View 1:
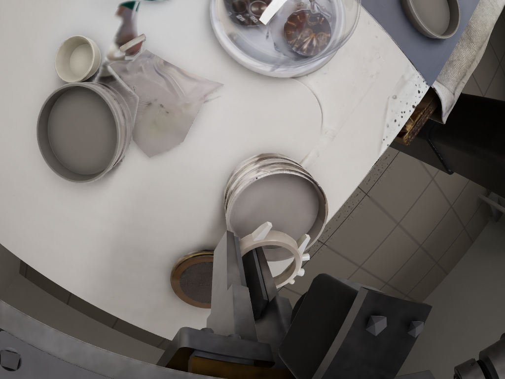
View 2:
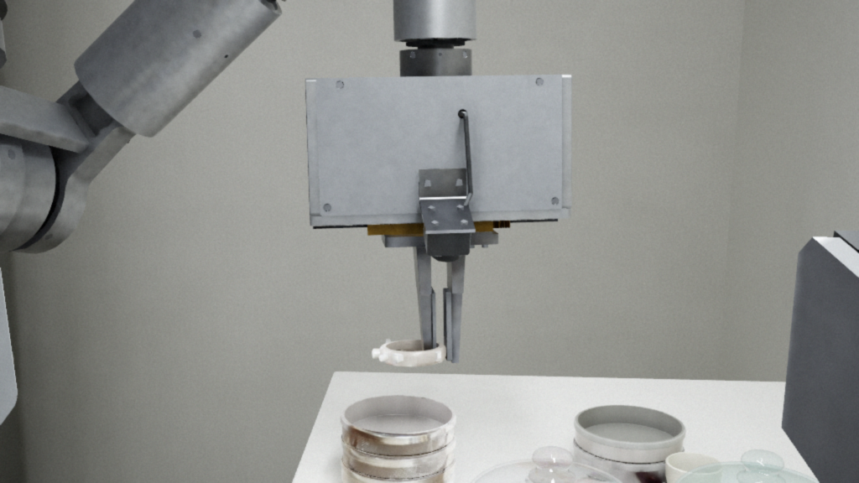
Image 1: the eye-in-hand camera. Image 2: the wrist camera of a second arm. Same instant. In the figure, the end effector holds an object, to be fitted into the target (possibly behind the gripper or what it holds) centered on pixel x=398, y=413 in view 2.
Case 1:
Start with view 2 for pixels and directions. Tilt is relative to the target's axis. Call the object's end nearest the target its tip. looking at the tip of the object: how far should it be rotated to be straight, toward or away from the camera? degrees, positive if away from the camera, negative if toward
+4°
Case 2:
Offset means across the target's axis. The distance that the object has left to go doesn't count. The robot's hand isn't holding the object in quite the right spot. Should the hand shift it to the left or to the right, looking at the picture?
It should shift it to the left.
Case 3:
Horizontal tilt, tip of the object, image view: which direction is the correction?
Left
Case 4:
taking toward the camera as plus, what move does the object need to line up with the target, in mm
+14.1 mm
